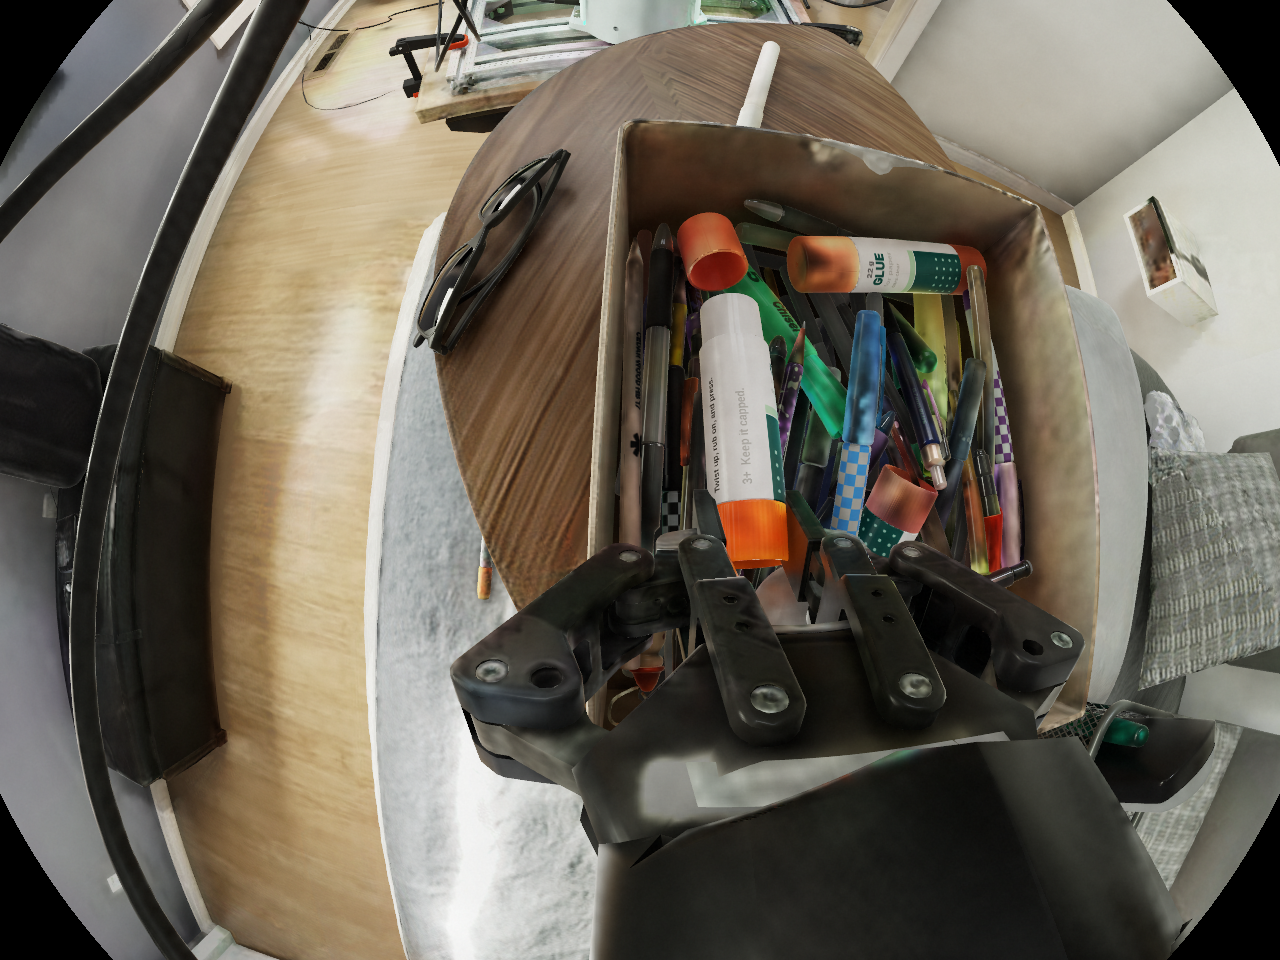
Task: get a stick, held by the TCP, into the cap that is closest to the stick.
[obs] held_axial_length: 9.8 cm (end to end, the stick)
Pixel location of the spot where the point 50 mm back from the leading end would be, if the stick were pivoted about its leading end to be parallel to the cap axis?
[762, 422]

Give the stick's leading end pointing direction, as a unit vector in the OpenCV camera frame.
[-0.01, -0.96, 0.29]

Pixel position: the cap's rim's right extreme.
[745, 263]

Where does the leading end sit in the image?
[729, 311]

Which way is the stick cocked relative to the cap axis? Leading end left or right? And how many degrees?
right, 9°

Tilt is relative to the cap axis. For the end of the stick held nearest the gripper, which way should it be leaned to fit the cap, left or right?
right

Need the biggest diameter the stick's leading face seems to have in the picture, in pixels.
59 px

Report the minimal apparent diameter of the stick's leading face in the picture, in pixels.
34 px

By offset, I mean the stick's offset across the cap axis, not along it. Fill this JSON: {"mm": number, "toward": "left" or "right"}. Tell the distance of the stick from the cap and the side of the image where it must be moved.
{"mm": 0.8, "toward": "right"}

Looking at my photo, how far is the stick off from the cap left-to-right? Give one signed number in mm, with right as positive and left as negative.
-0.8 mm

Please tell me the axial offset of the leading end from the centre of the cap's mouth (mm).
21.6 mm

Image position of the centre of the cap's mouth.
[718, 271]

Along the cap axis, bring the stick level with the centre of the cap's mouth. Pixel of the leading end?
[716, 272]

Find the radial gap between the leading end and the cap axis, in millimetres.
0.8 mm
